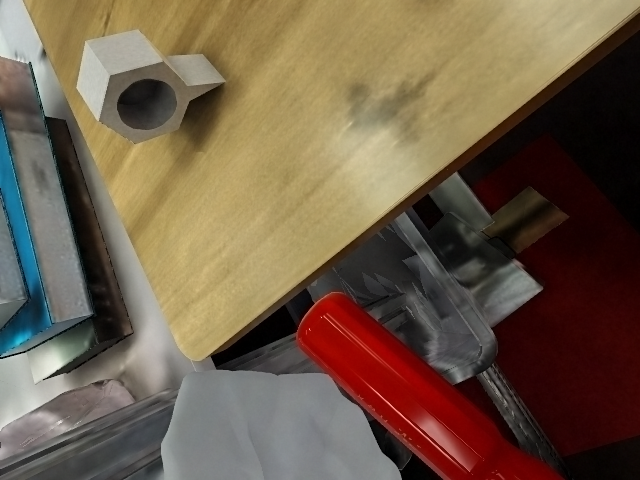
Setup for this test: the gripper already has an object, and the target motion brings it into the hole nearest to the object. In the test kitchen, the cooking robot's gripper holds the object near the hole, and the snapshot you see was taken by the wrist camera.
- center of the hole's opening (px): [148, 105]
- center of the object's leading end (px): [310, 310]
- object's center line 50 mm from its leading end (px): [407, 395]
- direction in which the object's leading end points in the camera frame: [-0.75, -0.61, 0.25]
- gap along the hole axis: 0.1321 m
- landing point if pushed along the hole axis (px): [166, 113]
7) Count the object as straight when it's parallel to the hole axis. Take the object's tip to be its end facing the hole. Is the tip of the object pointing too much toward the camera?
Yes
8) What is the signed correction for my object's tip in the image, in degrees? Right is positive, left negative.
12°
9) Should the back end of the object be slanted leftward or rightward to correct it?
It should be slanted leftward.
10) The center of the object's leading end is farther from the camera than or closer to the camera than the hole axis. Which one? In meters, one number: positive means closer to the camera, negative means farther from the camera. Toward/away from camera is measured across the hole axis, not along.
-0.0100
